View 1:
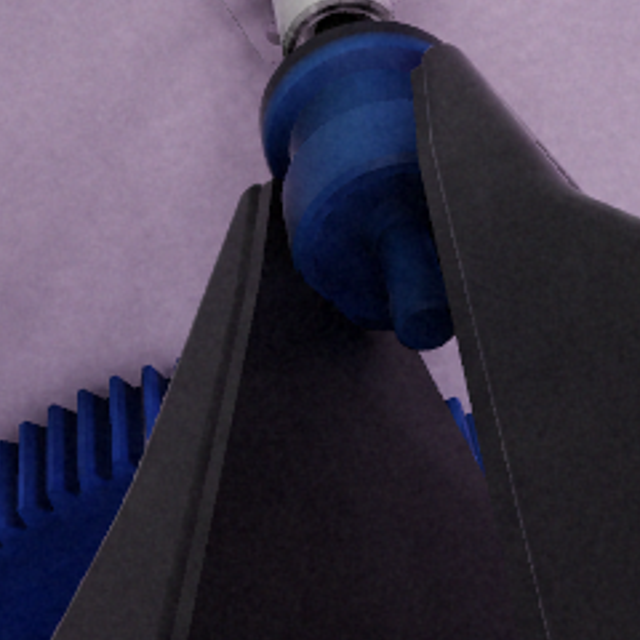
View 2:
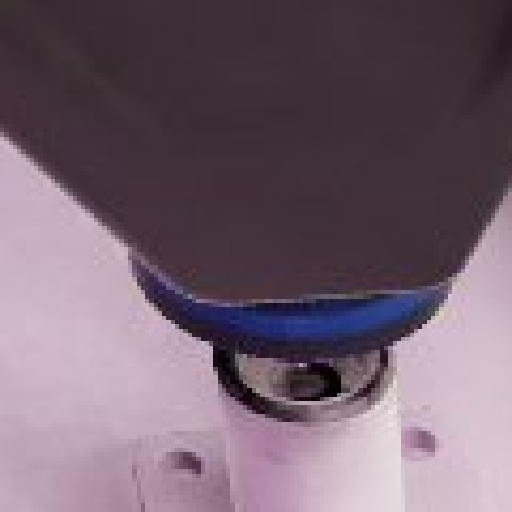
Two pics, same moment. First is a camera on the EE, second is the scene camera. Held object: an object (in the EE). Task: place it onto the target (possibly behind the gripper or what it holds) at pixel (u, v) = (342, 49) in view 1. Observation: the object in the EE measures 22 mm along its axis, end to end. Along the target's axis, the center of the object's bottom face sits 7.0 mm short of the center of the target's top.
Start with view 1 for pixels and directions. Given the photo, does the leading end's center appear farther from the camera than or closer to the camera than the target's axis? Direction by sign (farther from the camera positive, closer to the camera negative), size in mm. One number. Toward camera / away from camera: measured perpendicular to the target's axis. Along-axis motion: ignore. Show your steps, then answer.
View 1: leading end at (365, 109), target at (342, 49)
View 2: leading end at (287, 258), target at (302, 352)
Let g be the gap along the axis, d the offset away from view 1's camera, and s the offset to the right in view 1
s ≈ 0.4 mm
In view 1 it looks 4.3 mm out along the axis: 0.58 g + 0.81 d = 4.3
In view 2 it looks -0.3 mm across the axis (right is positive): -1.0 d - 0.09 s = -0.3
Solving: g = 7.0 mm, d = 0.3 mm
Answer: 0.3
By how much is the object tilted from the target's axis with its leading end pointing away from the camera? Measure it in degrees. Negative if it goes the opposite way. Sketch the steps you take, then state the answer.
Leading end at (365, 109)
20 mm back along its center line: (421, 305)
If it were straight, that would be at (423, 319)
The difference has a component of 13.6 px closer to the camera
At about 12.88 px/mm, that's 13.6 / 12.88 = 1.1 mm
Its rear end leans asin(1.1 / 20) = 3° that way, so its leading end points farther from the camera
Answer: 3
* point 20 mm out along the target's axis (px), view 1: (394, 236)
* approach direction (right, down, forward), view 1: [-0.17, -0.51, 0.84]
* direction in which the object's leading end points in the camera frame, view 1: [-0.16, -0.47, 0.87]
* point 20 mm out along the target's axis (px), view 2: (271, 46)
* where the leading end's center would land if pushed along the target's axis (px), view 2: (297, 358)
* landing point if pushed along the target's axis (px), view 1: (348, 50)
